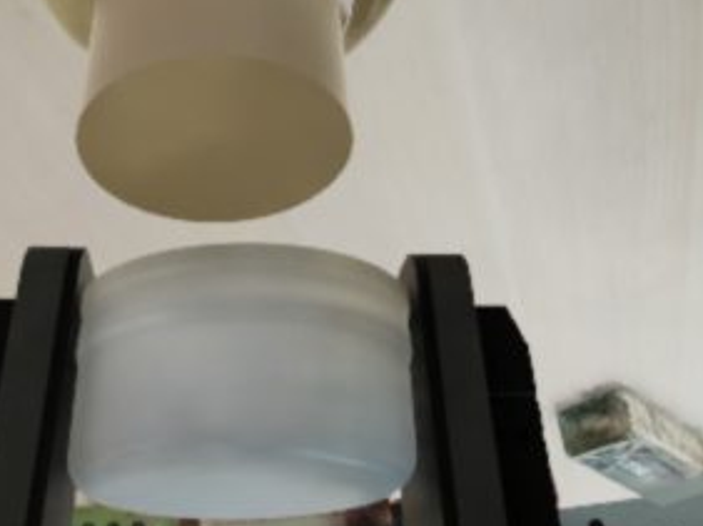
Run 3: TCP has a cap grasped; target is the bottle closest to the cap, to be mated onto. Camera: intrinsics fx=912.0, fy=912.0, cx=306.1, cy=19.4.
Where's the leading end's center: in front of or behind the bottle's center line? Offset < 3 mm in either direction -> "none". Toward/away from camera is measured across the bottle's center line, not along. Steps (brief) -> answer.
Leading end at (246,307), bottle at (216,147)
Gap along the axis ≈ 15.3 mm
Pushed straight on, it lands at (245,204)
Its miss has a component of 57.3 px away from the viewer
Scale that way ≈ 4.37 px/mm
Offset = 57.3 / 4.37 = 13.1 mm
=> Behind
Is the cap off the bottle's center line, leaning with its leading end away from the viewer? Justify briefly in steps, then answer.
Leading end at (246,307)
20 mm back along its center line: (243,482)
If it were straight, that would be at (247,475)
The difference has a component of 8.2 px away from the viewer
At about 3.1 px/mm, that's 8.2 / 3.1 = 2.6 mm
Its tail end leans asin(2.6 / 20) = 7° that way, so its leading end points toward the viewer
=> No
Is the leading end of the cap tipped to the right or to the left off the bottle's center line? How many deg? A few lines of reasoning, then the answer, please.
Leading end at (246,307)
20 mm back along its center line: (243,482)
If it were straight, that would be at (247,475)
The difference has a component of 3.3 px to the left
At about 8.93 px/mm, that's 3.3 / 8.93 = 0.4 mm
Its tail end leans asin(0.4 / 20) = 1° that way, so its leading end points to the right
=> 1 degree right
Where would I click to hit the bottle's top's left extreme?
(74,148)
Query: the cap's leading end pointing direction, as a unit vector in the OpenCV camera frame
[-0.03, -0.80, 0.60]
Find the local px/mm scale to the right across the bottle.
7.9
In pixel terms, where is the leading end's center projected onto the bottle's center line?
(213,254)
